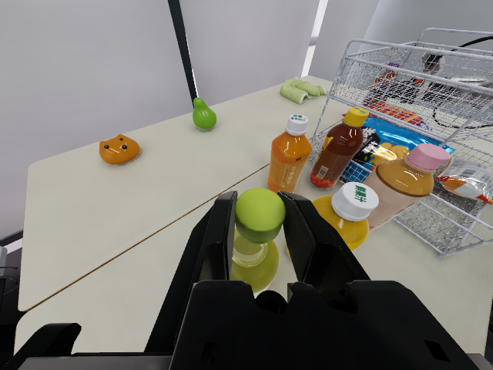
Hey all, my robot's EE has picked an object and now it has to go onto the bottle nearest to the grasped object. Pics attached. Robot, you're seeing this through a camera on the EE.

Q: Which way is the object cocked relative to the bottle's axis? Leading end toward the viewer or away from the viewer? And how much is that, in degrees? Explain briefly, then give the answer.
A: If it were straight, the object would be seen about 27° from end-on
It's seen about 27° from end-on
Its upper end leans 27 - 27 = 0°
=> 0°
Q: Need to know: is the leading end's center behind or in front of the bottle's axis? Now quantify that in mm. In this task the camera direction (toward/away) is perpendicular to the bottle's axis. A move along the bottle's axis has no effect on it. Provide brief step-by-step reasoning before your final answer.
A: Leading end at [257, 221], bottle at [248, 237]
Gap along the axis ≈ 17.4 mm
Pushed straight on, it lands at [256, 232]
Its miss has a component of 5.8 px away from the viewer
Scale that way ≈ 1.34 px/mm
Offset = 5.8 / 1.34 = 4.3 mm
=> 4.3 mm behind
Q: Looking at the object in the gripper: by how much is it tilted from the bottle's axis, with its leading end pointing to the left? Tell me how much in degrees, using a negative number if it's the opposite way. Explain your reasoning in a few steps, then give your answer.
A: Leading end at [257, 221]
10 mm back along its center line: [259, 214]
If it were straight, that would be at [258, 214]
The difference has a component of 0.2 px to the right
At about 1.67 px/mm, that's 0.2 / 1.67 = 0.1 mm
Its upper end leans asin(0.1 / 10) = 1° that way, so its leading end points to the left
=> 1
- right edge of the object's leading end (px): [280, 223]
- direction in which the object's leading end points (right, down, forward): [-0.01, 0.64, 0.77]
